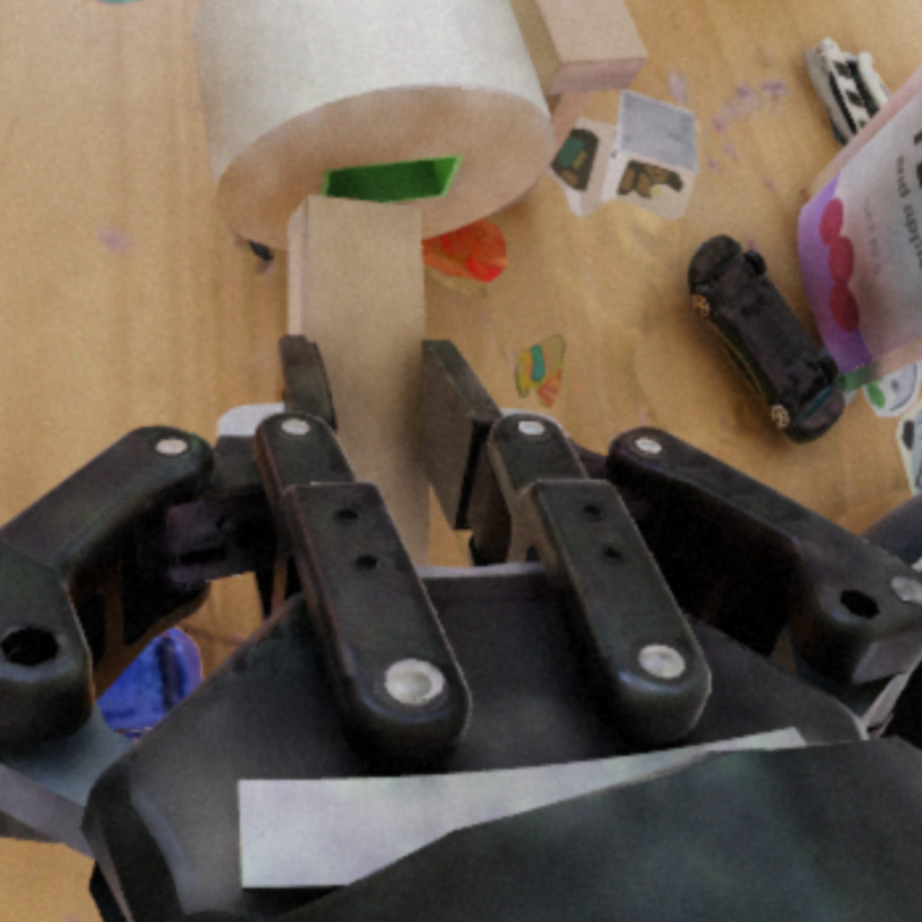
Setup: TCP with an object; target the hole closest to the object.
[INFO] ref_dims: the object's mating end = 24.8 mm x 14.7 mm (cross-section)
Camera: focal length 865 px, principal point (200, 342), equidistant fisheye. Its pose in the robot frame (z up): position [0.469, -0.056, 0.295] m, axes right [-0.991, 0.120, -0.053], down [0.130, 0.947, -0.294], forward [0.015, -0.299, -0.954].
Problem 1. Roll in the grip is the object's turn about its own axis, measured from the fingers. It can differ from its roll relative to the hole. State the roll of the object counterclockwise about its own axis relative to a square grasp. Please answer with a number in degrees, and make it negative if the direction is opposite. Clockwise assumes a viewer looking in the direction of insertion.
-10
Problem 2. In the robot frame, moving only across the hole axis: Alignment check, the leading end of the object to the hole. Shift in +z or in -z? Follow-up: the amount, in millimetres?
-z, 13.3 mm
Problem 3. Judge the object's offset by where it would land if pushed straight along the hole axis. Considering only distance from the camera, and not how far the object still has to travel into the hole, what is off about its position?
It is too close to the camera
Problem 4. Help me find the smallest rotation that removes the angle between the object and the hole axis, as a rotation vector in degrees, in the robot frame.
[4, 0, 8]
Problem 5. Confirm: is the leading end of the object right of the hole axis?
No
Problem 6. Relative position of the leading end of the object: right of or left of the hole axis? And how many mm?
Left, 9.2 mm
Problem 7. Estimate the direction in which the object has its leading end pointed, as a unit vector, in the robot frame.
[-0.15, -0.99, 0.07]
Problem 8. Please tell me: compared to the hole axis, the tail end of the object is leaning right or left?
Left
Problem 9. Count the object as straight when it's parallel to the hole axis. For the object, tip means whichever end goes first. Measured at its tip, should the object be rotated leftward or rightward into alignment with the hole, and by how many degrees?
Leftward, 9°
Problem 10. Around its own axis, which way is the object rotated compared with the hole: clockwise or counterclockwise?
Clockwise
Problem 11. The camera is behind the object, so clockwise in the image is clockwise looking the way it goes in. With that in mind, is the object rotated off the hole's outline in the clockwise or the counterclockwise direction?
It's rotated off in the clockwise direction.
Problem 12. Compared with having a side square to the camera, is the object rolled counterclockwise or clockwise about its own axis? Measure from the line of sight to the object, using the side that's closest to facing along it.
Clockwise
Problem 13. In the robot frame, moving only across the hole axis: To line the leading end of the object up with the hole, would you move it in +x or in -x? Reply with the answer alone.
-x
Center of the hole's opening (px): (389, 183)
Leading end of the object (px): (353, 212)
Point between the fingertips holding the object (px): (361, 382)
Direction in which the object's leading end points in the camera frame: [0.02, -0.97, 0.22]
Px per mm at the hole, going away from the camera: 1.9
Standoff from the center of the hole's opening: 12.4 mm
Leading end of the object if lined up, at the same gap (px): (400, 231)
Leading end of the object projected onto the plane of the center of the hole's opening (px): (342, 161)
